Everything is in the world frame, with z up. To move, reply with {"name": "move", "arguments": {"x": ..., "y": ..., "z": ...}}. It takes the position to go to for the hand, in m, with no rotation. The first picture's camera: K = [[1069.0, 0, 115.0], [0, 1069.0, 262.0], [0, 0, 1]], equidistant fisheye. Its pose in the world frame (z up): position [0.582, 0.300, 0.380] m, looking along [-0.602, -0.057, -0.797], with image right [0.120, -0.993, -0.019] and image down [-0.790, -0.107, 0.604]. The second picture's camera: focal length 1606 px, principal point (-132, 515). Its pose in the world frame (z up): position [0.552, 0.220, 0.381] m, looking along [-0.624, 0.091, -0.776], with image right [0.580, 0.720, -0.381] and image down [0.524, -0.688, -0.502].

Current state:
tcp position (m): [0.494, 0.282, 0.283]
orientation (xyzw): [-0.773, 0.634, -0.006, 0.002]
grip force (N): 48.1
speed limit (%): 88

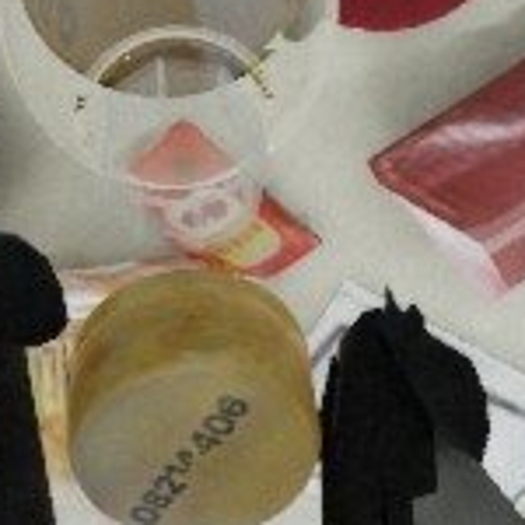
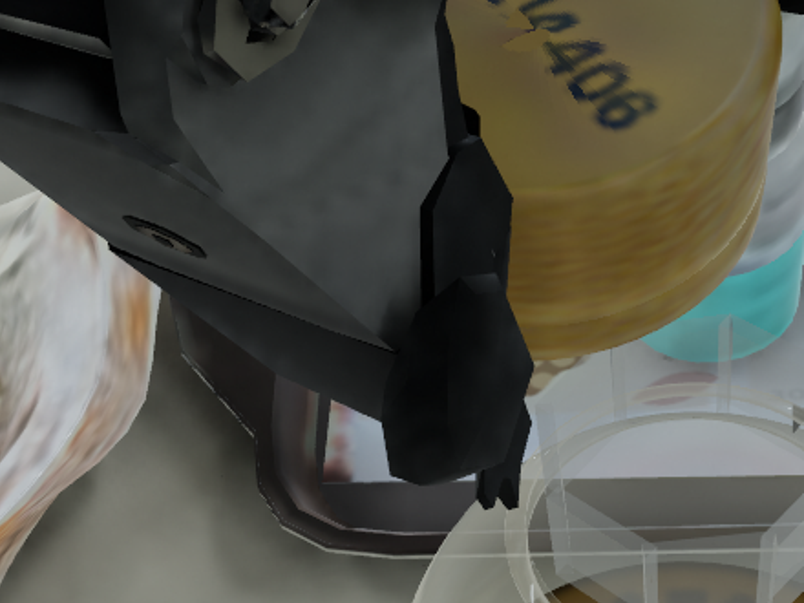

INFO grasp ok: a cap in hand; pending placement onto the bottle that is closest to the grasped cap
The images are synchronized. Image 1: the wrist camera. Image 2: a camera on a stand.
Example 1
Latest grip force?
48.1 N
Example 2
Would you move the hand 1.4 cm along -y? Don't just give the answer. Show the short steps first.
Now at [0.494, 0.282, 0.283]
Move by [0.000, -0.014, 0.000]
x: 0.494 + 0.000 = 0.494
y: 0.282 - 0.014 = 0.268
z: 0.283 + 0.000 = 0.283
Final answer: {"name": "move", "arguments": {"x": 0.494, "y": 0.268, "z": 0.283}}
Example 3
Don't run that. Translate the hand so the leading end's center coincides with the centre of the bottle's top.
{"name": "move", "arguments": {"x": 0.505, "y": 0.284, "z": 0.259}}
